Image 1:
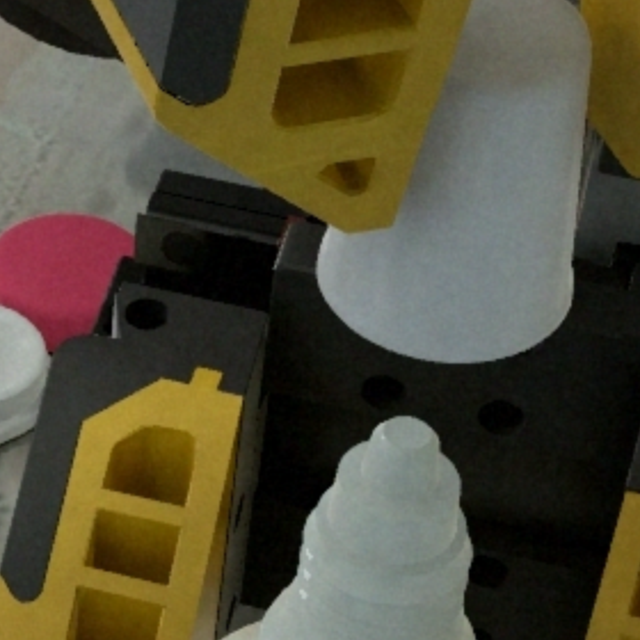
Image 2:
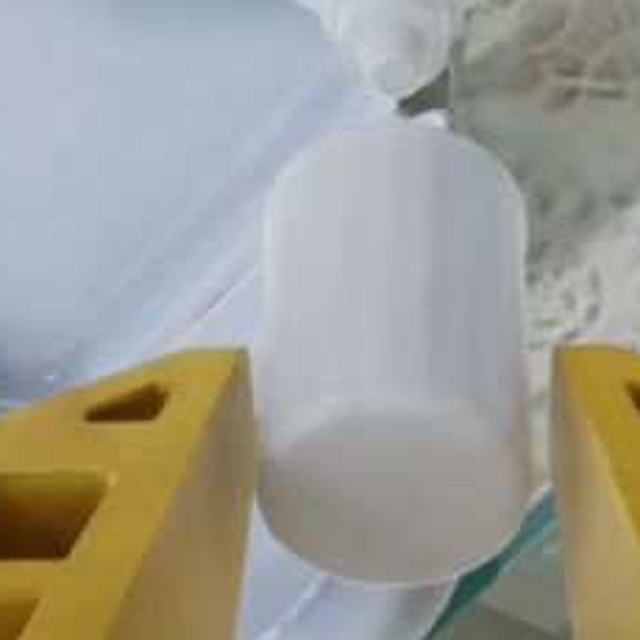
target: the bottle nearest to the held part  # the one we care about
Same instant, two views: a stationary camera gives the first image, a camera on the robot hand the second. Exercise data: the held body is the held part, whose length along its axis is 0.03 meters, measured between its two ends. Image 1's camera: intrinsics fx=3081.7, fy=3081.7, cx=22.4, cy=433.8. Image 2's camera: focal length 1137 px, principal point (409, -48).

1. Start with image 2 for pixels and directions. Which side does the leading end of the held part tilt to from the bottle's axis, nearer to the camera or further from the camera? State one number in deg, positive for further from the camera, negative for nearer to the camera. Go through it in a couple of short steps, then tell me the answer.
If it were straight, the held part would be seen about 39° from end-on
It's seen about 39° from end-on
Its rear end leans 39 - 39 = 0°
=> 0

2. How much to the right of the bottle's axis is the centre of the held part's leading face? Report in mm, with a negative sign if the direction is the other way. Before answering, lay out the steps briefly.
Leading end at (395, 226), bottle at (394, 77)
Gap along the axis ≈ 22.1 mm
Pushed straight on, it lands at (394, 100)
Its miss has a component of 0.3 px to the left
Scale that way ≈ 8.93 px/mm
Offset = 0.3 / 8.93 = 0.0 mm
=> 0.0

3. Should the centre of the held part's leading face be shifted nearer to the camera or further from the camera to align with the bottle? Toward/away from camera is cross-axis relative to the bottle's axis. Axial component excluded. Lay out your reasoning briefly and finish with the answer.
Image 2: leading end at (395, 226), bottle at (394, 77)
Image 1: leading end at (443, 282), bottle at (407, 432)
Let g be the gap along the axis, d the offset away from image 2's camera, and s the offset to the right in image 2
s ≈ 0.0 mm
In image 2 it looks 14.1 mm out along the axis: 0.52 g + 0.85 d = 14.1
In image 1 it looks 14.9 mm out along the axis: 0.75 g - 0.59 d + 0.29 s = 14.9
Solving: g = 22.2 mm, d = 3.0 mm
=> Nearer

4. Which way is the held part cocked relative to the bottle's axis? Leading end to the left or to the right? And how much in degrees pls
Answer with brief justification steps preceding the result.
Leading end at (395, 226)
30 mm back along its center line: (393, 499)
If it were straight, that would be at (396, 499)
The difference has a component of 3.3 px to the left
At about 14.07 px/mm, that's 3.3 / 14.07 = 0.2 mm
Its rear end leans asin(0.2 / 30) = 0° that way
=> 0°
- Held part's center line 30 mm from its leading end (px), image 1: (481, 26)
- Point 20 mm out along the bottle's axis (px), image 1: (430, 280)
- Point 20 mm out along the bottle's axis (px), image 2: (395, 188)
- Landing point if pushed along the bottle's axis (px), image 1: (416, 450)

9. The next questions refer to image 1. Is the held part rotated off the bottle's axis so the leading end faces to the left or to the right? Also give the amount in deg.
0°

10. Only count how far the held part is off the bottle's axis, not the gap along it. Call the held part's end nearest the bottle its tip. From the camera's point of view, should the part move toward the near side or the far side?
Toward the far side.
